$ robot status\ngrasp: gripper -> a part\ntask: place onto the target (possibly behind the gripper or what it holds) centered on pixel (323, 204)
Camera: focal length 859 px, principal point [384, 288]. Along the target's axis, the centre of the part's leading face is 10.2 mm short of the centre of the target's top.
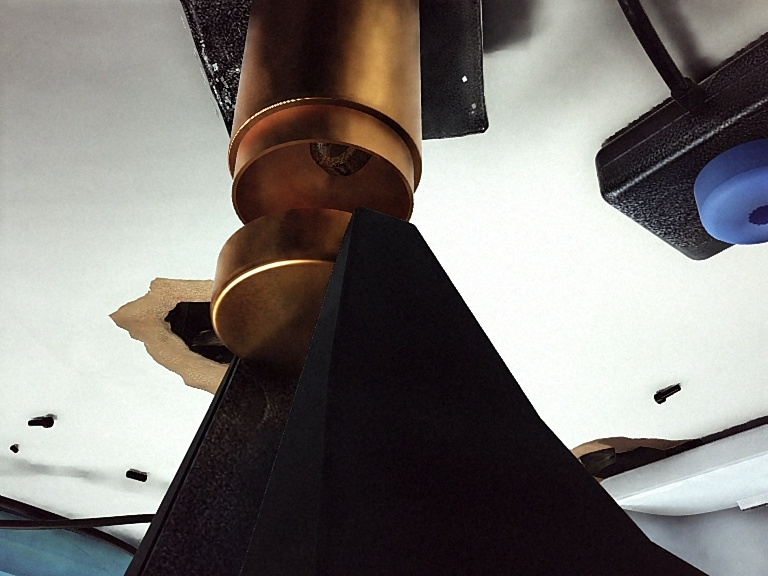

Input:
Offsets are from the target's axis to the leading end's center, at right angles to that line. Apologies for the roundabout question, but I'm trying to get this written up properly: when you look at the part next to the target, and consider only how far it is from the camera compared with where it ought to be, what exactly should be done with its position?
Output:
Move it closer to the camera
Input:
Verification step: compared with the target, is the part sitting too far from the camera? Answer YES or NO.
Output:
YES
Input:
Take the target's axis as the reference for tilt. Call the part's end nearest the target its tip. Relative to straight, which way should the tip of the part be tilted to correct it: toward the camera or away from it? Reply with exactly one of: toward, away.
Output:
toward
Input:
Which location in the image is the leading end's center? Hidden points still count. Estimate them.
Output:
[317, 276]
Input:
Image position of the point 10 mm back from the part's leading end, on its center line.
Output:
[314, 325]
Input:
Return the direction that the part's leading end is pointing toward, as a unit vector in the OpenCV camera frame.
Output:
[0.00, -0.78, 0.62]
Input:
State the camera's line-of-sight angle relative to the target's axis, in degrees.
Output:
50 degrees
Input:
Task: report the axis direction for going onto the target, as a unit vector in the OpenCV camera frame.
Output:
[0.01, -0.82, 0.57]
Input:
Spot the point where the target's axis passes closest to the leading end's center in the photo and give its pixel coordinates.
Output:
[319, 252]
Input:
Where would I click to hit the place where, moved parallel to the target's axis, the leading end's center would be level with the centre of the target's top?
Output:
[320, 228]
